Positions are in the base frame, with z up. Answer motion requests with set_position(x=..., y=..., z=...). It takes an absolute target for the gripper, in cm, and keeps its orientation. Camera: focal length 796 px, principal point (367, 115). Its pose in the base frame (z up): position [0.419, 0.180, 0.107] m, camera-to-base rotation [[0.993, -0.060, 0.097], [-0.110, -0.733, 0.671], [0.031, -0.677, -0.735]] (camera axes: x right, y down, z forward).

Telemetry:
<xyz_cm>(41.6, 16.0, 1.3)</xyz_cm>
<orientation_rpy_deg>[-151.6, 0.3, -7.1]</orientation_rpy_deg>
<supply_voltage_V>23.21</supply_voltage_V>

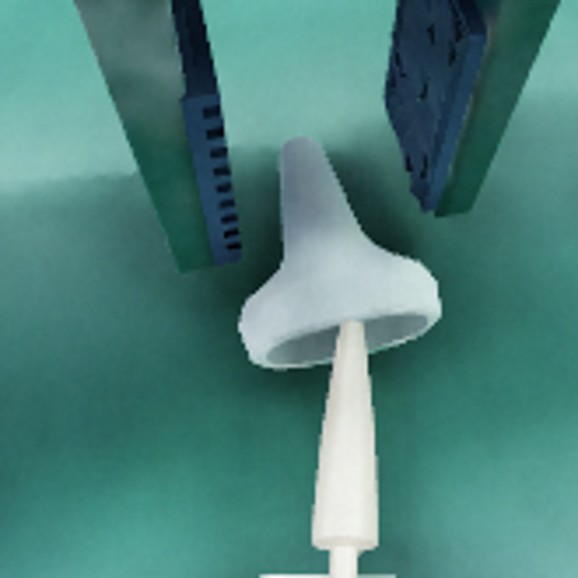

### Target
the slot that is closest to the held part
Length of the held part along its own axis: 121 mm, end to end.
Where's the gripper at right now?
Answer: (41.6, 16.0, 1.3)
